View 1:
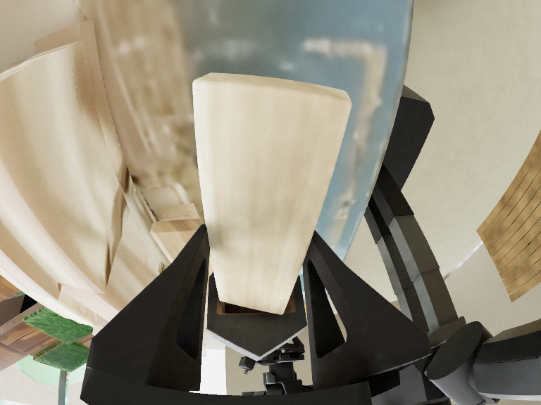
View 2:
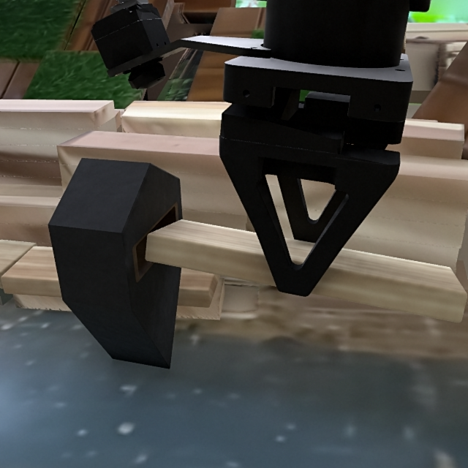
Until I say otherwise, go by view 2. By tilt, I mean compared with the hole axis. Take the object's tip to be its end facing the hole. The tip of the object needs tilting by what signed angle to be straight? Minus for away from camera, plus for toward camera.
-2°

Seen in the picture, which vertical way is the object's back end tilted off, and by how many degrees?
Down, 4°

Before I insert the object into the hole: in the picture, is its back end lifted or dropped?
Dropped

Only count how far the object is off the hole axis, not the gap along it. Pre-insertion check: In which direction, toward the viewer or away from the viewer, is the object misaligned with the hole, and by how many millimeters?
Away from the viewer, 2.6 mm

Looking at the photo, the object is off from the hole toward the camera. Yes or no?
No

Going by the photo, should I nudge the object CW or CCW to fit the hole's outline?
Nudge it 16° CCW.

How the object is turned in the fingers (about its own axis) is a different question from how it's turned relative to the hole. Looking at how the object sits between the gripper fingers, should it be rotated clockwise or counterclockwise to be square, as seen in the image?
Counterclockwise

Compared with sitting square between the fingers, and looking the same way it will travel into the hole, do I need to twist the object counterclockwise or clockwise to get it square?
counterclockwise

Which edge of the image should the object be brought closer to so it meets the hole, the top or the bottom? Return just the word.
bottom
